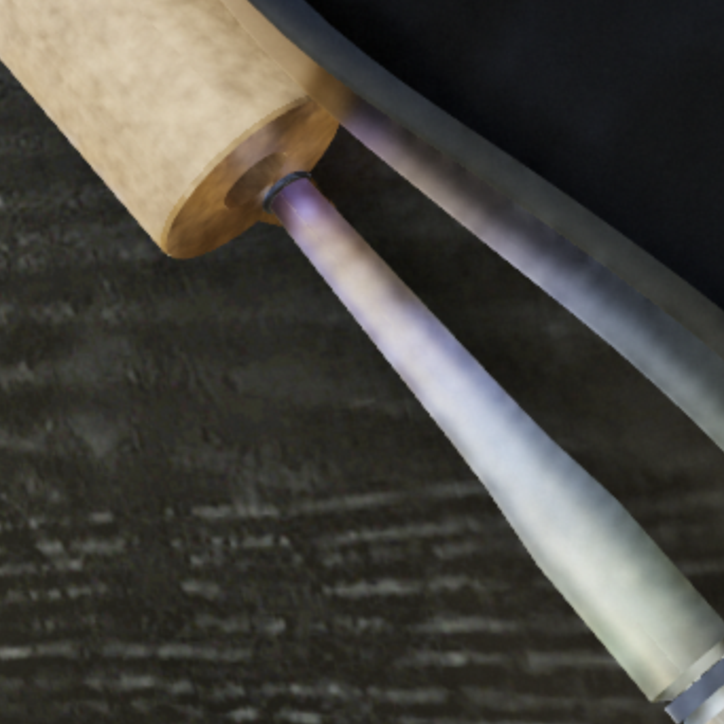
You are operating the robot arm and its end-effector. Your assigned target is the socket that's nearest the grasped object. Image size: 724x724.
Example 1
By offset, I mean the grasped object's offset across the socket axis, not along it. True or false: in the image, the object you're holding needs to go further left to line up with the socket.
True
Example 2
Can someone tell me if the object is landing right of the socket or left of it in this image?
It's landing right of it.
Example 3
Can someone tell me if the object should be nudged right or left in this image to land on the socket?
It should be nudged left.
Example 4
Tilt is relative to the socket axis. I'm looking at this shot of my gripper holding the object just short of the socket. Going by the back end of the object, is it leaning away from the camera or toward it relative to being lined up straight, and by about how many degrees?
Toward the camera, 5°
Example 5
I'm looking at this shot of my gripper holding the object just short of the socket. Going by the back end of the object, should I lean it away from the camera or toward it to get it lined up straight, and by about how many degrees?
Away from the camera, 5°
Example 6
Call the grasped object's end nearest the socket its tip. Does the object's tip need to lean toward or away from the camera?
It needs to lean toward the camera.
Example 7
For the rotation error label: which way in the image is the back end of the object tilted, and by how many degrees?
Left, 2°
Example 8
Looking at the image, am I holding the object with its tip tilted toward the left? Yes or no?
No
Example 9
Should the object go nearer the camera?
Yes
